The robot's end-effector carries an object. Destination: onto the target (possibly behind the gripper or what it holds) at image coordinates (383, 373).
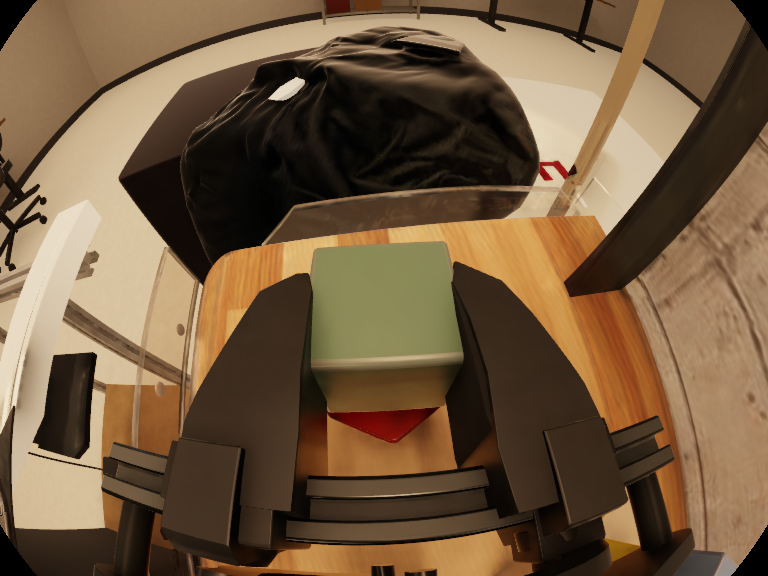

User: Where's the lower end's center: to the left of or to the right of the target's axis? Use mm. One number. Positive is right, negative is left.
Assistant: 0.6

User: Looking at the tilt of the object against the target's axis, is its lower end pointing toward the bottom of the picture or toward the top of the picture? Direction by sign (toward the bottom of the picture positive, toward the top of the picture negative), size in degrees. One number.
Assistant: 8

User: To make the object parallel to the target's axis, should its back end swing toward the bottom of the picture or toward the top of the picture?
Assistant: down

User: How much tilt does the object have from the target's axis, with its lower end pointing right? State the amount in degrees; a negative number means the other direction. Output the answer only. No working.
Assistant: 1
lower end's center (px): [384, 359]
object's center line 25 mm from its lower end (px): [380, 304]
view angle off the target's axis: 15 degrees

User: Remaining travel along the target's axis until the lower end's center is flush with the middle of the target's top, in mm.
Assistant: Hard to tell when looking along the axis: about 8 to 19 mm. A look from the side would help.
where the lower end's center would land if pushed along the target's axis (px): [385, 372]
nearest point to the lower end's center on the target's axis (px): [382, 360]
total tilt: 8 degrees
